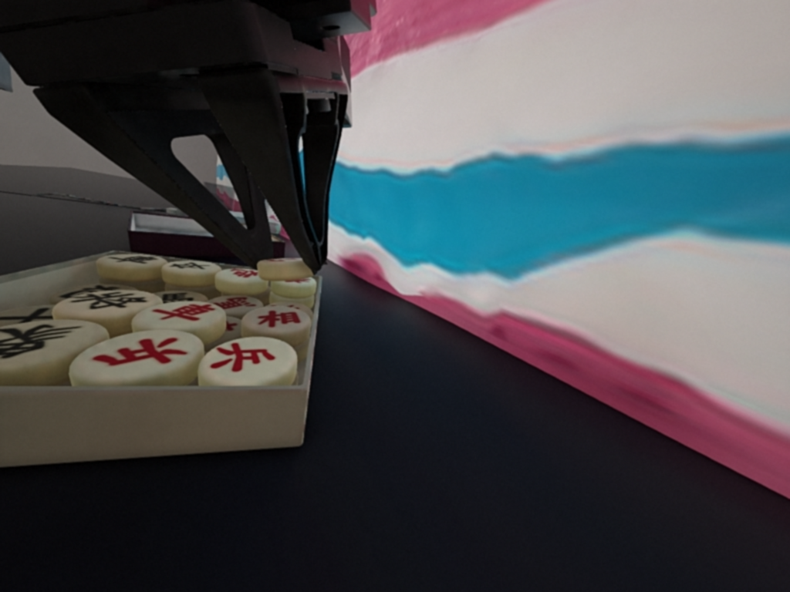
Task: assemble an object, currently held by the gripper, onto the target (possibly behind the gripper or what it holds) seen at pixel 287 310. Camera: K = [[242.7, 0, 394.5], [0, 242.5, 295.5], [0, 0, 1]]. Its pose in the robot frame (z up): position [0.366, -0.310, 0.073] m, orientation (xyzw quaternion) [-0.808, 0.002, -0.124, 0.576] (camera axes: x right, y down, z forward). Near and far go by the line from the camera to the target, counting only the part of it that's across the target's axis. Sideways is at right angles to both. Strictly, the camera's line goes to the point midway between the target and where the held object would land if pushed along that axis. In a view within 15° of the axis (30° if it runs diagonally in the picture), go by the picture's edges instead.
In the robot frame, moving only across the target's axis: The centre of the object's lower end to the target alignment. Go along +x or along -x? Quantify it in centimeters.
+x, 0.05 cm
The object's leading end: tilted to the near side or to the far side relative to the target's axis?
Near side
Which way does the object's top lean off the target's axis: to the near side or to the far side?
Far side
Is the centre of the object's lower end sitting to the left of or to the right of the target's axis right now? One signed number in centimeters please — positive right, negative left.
-0.06
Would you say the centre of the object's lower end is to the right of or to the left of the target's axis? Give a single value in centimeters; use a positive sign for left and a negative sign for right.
0.06
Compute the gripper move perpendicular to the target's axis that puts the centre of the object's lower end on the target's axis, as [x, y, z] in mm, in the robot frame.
[0.5, 0.5, 0.0]
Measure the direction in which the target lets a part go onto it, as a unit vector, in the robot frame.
[0.00, 0.00, -1.00]
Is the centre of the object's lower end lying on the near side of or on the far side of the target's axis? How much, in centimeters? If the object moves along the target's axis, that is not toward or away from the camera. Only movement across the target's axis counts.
Near side, 0.04 cm
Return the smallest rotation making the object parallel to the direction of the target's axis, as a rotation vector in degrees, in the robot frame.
[7, 11, 0]
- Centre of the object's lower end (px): [288, 277]
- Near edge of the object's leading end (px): [287, 281]
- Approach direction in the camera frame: [-0.20, 0.93, 0.31]
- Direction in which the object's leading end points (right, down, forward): [0.01, 0.97, 0.22]
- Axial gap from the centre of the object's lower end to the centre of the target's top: 1.86 cm
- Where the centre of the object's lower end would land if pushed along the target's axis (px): [286, 310]
